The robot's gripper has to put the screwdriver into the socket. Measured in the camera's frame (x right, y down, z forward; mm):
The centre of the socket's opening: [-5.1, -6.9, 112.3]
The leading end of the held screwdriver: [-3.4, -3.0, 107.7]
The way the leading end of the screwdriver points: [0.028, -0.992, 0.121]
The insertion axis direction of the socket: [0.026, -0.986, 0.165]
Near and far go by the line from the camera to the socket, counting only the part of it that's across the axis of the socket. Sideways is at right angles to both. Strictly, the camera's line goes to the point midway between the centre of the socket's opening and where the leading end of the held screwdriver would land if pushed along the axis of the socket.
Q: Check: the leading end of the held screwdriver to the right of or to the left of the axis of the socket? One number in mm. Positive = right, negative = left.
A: 1.7
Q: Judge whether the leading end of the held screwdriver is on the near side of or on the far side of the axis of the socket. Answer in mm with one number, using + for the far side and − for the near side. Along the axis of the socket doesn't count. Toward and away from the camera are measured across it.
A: -4.0
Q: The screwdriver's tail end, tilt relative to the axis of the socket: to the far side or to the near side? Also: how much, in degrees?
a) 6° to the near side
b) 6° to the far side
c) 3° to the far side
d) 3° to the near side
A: c
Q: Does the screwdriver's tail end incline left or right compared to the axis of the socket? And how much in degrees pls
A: 0°
